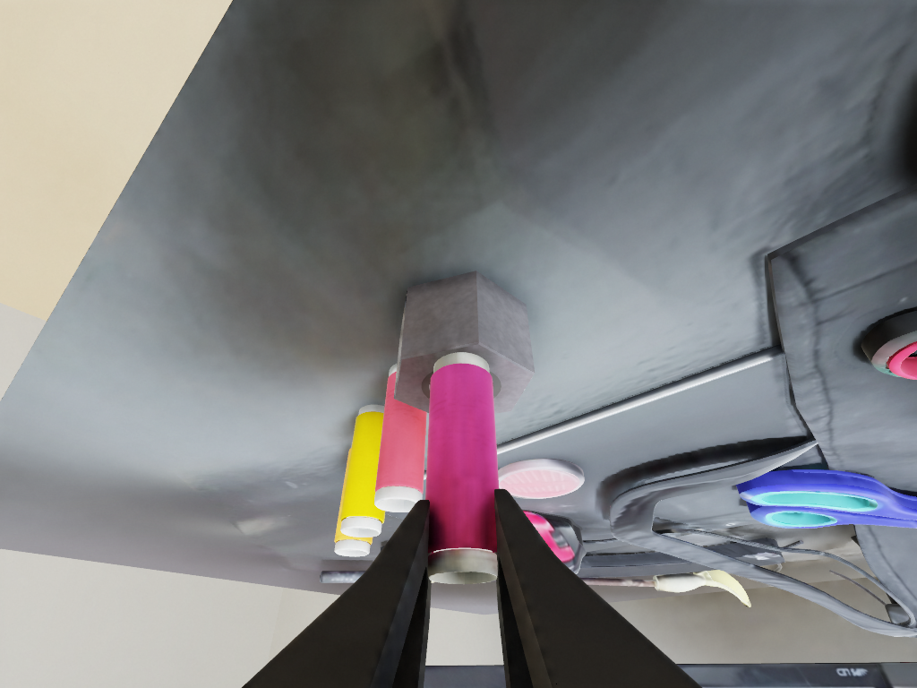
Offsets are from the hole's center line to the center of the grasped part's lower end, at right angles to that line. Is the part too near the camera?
Yes
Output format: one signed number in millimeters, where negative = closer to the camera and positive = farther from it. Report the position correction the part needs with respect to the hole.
13.0
